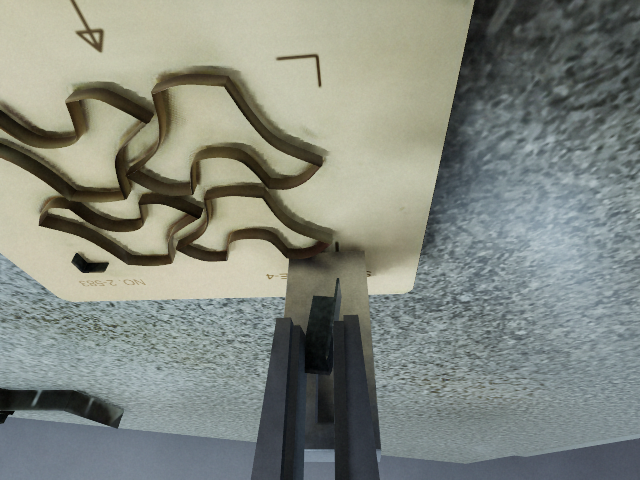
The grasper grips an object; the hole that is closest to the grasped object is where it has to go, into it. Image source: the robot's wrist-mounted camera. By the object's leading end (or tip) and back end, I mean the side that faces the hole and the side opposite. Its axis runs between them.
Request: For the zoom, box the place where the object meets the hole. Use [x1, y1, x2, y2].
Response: [220, 260, 440, 480]
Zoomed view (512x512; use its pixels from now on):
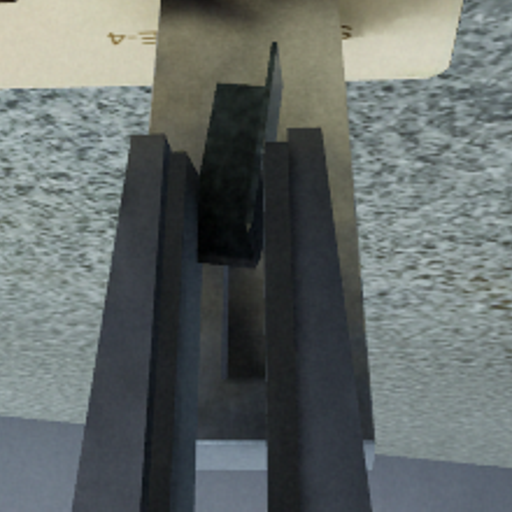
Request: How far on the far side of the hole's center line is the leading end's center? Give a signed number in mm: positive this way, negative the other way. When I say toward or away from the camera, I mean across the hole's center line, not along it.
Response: 3.8
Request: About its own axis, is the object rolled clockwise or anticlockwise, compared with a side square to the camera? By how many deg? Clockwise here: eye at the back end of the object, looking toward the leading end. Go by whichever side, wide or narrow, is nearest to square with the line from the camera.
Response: 22° clockwise
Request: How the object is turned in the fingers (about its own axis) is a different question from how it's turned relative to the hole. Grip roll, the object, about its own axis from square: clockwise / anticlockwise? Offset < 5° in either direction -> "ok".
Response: clockwise
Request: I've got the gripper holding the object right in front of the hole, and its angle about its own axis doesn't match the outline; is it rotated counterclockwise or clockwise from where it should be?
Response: It's rotated 8° clockwise from where it should be.
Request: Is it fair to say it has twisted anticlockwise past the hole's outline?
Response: No
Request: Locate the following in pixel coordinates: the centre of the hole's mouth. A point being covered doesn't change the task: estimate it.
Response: (263, 279)
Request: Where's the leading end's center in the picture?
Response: (237, 170)
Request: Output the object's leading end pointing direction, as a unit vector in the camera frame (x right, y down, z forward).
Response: [0.11, 0.64, 0.76]
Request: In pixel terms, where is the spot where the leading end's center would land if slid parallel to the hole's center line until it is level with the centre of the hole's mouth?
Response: (258, 255)
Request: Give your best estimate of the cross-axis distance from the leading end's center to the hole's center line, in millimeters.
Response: 3.8
